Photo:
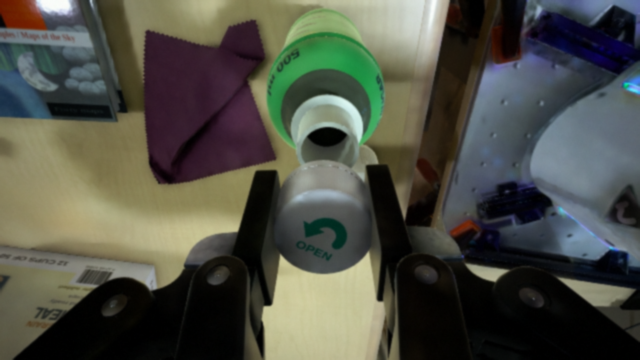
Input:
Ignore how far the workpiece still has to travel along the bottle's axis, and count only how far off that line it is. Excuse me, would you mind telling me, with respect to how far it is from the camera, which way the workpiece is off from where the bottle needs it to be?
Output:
Too far from the camera
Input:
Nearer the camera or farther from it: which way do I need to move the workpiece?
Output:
Nearer the camera.
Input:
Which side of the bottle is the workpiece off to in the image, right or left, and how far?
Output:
Left, 2.0 mm
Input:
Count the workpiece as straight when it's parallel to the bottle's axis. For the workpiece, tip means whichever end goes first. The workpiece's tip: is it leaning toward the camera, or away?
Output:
away
